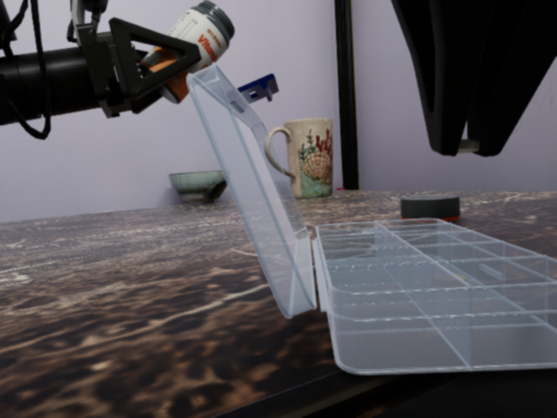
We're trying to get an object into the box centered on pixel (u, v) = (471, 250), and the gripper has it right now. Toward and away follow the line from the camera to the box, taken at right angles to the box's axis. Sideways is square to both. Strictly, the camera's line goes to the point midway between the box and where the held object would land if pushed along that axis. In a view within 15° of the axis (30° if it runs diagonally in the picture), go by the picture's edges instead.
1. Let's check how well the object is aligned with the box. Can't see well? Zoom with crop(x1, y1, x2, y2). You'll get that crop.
crop(287, 80, 557, 350)
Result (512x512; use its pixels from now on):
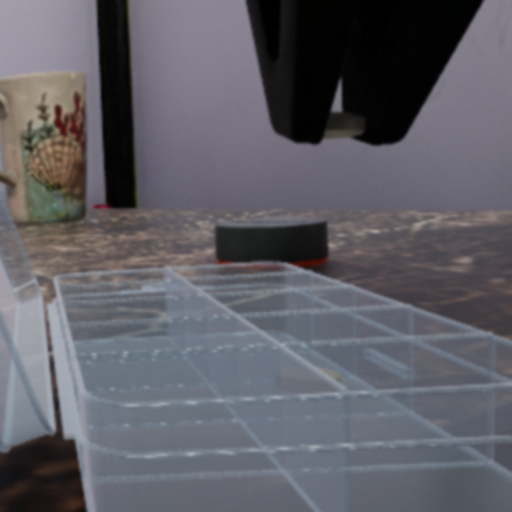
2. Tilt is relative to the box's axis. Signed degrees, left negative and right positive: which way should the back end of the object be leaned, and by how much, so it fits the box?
-5°
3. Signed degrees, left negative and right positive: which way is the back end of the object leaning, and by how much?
+5°
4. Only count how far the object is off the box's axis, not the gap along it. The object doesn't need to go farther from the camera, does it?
No, it doesn't.
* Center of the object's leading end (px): [329, 138]
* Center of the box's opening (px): [350, 324]
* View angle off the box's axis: 78 degrees
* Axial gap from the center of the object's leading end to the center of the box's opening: 30.9 mm
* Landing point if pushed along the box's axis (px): [333, 304]
